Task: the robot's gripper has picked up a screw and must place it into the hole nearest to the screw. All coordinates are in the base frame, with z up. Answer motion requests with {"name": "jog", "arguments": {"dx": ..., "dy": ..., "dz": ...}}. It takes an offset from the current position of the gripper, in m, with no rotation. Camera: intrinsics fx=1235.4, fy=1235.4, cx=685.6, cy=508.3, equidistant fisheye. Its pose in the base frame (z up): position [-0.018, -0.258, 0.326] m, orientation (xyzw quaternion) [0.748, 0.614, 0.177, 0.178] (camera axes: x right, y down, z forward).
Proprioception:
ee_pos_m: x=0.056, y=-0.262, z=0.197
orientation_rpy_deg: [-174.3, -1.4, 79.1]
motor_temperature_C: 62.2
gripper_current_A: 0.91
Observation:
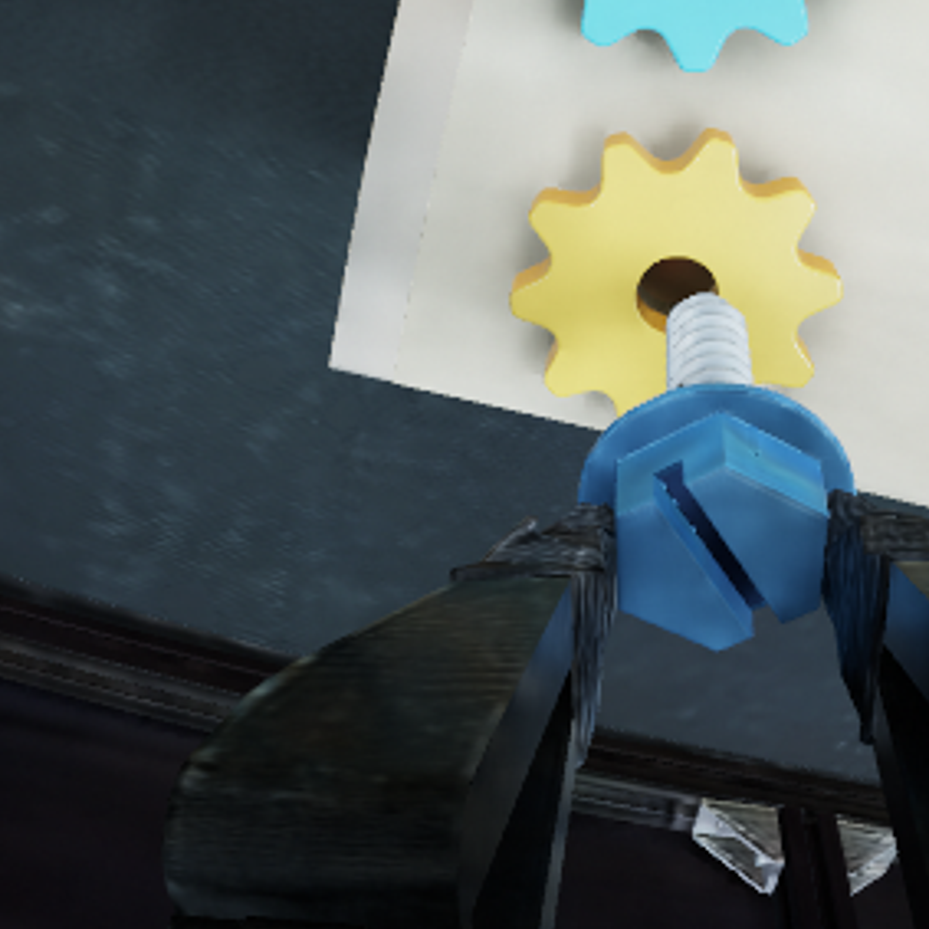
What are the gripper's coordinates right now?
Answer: x=0.056, y=-0.262, z=0.197

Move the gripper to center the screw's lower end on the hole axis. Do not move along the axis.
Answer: {"name": "jog", "arguments": {"dx": -0.002, "dy": -0.003, "dz": 0.000}}
